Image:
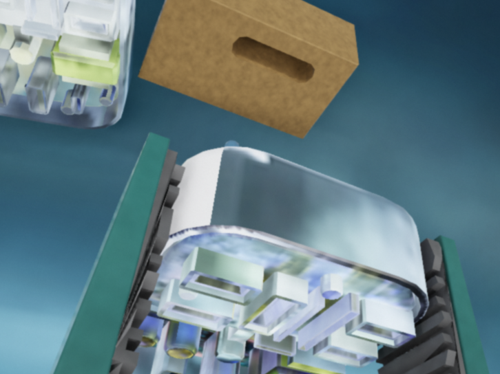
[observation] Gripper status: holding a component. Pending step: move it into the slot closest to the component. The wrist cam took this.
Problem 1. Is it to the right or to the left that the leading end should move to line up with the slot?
Right
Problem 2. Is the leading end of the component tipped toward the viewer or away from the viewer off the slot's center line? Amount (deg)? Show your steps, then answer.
If it were straight, the component would be seen about 46° from end-on
It's seen about 47° from end-on
Its rear end leans 47 - 46 = 1° away from the viewer, so its leading end points toward the viewer
=> Toward, 1°
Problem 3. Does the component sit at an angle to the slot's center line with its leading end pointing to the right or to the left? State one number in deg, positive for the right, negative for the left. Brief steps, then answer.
Leading end at [260, 153]
50 mm back along its center line: [245, 302]
If it were straight, that would be at [250, 301]
The difference has a component of 4.5 px to the left
At about 4.09 px/mm, that's 4.5 / 4.09 = 1.1 mm
Its rear end leans asin(1.1 / 50) = 1° that way, so its leading end points to the right
=> 1
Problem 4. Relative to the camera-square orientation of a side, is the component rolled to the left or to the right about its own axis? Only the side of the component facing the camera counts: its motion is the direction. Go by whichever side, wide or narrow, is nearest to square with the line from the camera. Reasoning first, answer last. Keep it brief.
Across its leading end, its midline runs from [227, 140] to [293, 165]
Square to the camera, that would run from [224, 149] to [297, 157]
So it's rolled about 22° to the right
=> Right
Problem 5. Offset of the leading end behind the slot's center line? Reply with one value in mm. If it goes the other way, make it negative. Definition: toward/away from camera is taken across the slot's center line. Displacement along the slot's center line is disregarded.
19.1
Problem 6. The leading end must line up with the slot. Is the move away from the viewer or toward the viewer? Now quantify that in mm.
Toward, 19.1 mm
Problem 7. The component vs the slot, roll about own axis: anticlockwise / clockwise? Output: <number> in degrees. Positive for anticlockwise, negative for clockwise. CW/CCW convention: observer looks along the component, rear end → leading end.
-1
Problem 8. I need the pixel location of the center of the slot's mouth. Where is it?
[273, 60]
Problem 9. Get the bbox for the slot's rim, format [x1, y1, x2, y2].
[231, 36, 314, 82]
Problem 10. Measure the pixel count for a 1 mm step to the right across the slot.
3.2
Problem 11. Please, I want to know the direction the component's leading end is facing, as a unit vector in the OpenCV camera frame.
[0.04, -0.74, 0.67]
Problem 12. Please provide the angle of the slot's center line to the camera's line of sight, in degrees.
36°
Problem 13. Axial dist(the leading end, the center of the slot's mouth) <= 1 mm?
No
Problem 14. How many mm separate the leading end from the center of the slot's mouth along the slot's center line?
22.0 mm
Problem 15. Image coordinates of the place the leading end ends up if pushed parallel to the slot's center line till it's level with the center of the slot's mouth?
[264, 106]
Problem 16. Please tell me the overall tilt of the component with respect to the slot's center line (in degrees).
1°
